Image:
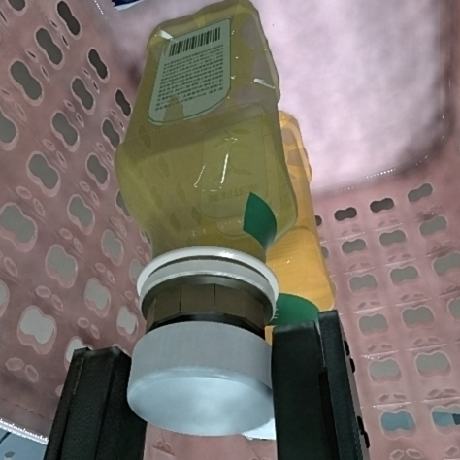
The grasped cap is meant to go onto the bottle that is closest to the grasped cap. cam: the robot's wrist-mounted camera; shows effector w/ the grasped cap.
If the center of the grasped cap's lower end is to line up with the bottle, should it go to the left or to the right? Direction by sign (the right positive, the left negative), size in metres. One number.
-0.0001
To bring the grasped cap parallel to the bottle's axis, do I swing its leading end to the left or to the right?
Left
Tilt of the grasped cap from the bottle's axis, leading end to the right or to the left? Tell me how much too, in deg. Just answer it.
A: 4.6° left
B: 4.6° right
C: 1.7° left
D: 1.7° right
D
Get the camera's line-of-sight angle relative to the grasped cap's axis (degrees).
61.9
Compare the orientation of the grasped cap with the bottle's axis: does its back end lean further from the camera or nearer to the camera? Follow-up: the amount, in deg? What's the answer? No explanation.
4.6° nearer
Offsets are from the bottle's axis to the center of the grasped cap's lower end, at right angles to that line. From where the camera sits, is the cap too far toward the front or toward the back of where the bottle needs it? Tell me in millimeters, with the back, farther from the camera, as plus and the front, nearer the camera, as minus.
+1.7 mm
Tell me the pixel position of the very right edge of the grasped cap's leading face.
(277, 365)
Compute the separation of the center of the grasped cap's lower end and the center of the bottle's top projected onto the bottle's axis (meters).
0.0049
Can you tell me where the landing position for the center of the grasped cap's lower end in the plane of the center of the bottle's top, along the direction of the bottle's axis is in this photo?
(205, 344)
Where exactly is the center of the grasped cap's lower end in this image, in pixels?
(205, 361)
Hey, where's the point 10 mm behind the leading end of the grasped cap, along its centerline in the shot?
(202, 397)
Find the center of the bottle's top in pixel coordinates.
(205, 341)
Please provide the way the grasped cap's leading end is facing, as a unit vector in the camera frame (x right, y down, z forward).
[0.05, -0.70, 0.71]
